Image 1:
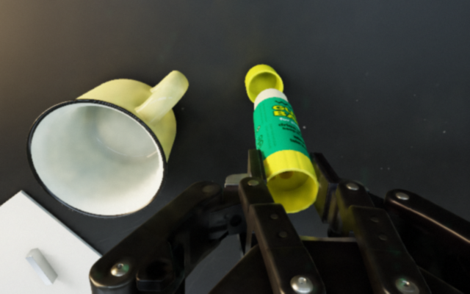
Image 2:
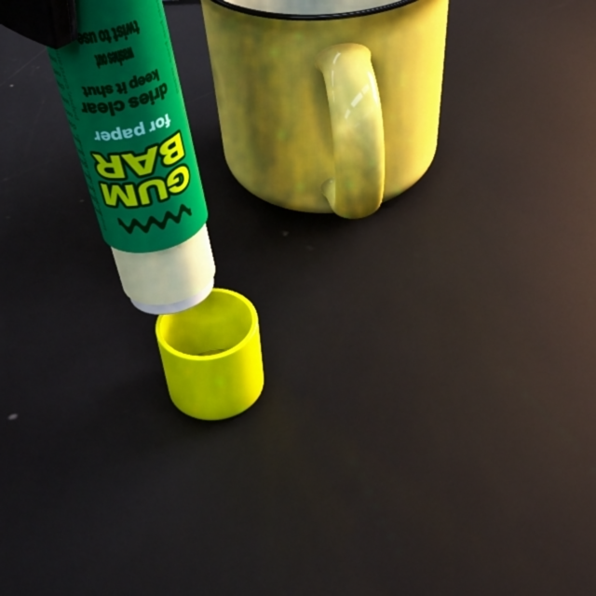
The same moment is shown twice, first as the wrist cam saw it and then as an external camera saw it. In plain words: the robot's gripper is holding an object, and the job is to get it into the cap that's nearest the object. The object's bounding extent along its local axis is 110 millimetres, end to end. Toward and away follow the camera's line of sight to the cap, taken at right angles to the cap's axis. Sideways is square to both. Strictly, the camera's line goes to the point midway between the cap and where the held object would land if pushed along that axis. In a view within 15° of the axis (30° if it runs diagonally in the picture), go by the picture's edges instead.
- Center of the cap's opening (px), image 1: (265, 88)
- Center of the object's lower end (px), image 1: (270, 102)
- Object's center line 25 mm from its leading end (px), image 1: (273, 116)
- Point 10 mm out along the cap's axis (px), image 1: (266, 91)
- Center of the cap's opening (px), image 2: (206, 322)
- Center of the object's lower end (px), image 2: (172, 289)
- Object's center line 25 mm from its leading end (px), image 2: (154, 218)
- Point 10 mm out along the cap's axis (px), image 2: (202, 298)
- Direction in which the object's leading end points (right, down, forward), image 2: [0.13, 0.79, 0.60]
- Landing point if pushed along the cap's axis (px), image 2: (177, 318)
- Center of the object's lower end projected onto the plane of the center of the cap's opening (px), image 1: (268, 98)

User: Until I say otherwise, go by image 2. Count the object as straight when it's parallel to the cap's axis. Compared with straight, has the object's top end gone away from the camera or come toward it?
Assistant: Away

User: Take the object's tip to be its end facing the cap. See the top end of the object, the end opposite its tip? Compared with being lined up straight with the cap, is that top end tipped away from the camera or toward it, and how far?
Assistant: Away from the camera, 7 degrees.

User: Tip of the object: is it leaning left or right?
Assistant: Right.

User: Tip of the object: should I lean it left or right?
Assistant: Left.

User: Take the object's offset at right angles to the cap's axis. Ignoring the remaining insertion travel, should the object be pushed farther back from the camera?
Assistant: No.

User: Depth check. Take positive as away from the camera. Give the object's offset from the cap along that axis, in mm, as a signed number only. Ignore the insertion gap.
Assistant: +4

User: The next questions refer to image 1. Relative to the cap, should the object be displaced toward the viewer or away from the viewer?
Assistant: Toward the viewer

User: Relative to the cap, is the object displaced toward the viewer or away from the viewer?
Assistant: Away from the viewer
